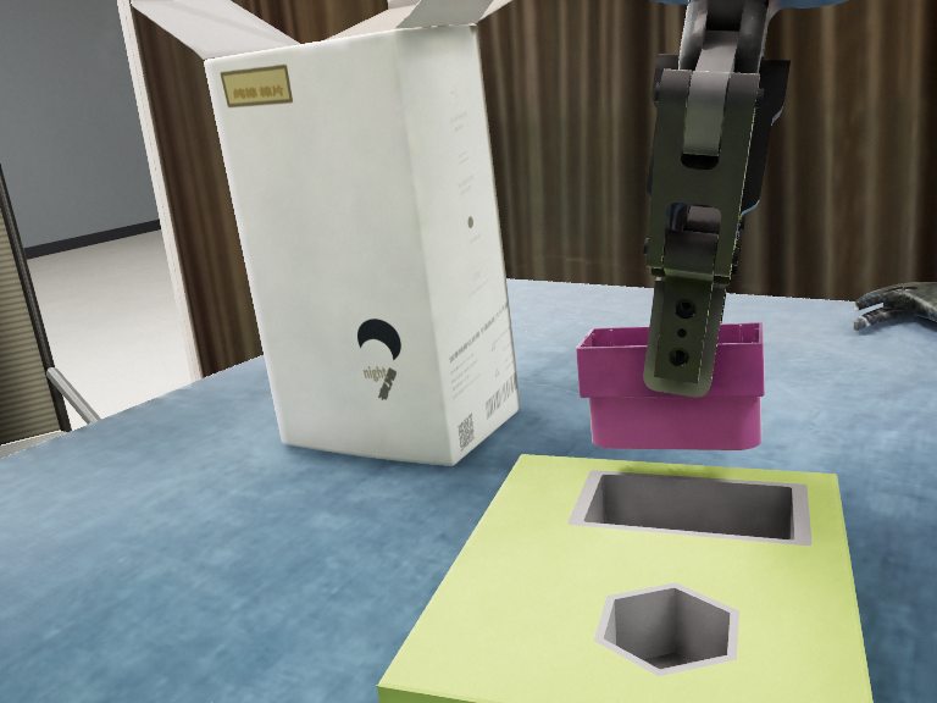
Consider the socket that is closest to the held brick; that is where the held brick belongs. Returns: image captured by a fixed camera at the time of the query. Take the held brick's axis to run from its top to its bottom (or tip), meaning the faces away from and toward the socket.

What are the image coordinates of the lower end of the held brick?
(675, 436)
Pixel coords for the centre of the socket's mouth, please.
(689, 504)
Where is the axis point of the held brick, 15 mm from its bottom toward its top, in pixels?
(673, 396)
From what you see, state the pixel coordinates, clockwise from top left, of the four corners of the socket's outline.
(602, 473), (792, 486), (794, 540), (582, 521)
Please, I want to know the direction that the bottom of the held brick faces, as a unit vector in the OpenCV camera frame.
[0.11, 0.97, 0.23]
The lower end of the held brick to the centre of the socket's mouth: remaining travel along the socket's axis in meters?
0.0181 m
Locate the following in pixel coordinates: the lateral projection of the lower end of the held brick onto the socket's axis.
(689, 456)
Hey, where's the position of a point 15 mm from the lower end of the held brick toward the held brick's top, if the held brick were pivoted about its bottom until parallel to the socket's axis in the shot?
(675, 397)
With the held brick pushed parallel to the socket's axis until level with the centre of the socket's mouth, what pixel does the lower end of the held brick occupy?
(676, 481)
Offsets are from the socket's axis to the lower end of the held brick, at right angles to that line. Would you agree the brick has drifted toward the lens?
No
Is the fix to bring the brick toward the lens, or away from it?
Toward the lens, 17.3 mm.
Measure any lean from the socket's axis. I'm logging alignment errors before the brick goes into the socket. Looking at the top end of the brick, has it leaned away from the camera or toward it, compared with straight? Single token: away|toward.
away
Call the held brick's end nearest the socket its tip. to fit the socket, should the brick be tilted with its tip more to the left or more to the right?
left
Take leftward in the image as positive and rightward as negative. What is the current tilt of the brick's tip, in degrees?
-2.2°
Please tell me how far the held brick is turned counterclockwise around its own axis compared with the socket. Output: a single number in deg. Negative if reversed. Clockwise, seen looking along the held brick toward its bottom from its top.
0.4
